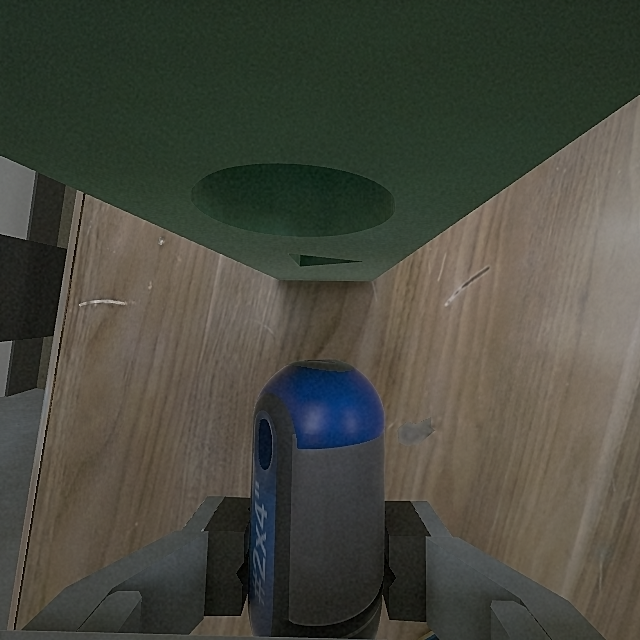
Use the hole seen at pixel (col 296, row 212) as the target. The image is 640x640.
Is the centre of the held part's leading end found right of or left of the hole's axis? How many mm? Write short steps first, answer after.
Leading end at (320, 360), hole at (296, 212)
Gap along the axis ≈ 31.1 mm
Pushed straight in, it lands at (322, 241)
Its miss has a component of 25.6 px right
Scale that way ≈ 4.54 px/mm
Offset = 25.6 / 4.54 = 5.6 mm
Final answer: 5.6 mm right

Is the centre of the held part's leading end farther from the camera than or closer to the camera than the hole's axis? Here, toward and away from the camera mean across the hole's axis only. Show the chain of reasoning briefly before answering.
Leading end at (320, 360), hole at (296, 212)
Gap along the axis ≈ 31.1 mm
Pushed straight in, it lands at (322, 241)
Its miss has a component of 27.3 px farther from the camera
Scale that way ≈ 1.24 px/mm
Offset = 27.3 / 1.24 = 22.0 mm
Final answer: Farther

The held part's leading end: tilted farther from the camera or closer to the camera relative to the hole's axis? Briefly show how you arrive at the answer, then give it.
If it were straight, the held part would be seen about 101° from end-on
It's seen about 94° from end-on
Its tail end leans 101 - 94 = 7° closer to the camera, so its leading end points farther from the camera
Final answer: Farther

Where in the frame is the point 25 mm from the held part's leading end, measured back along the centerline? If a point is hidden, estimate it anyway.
(318, 456)

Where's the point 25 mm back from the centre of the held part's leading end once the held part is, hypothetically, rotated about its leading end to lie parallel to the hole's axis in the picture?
(318, 451)

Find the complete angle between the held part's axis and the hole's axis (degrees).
7
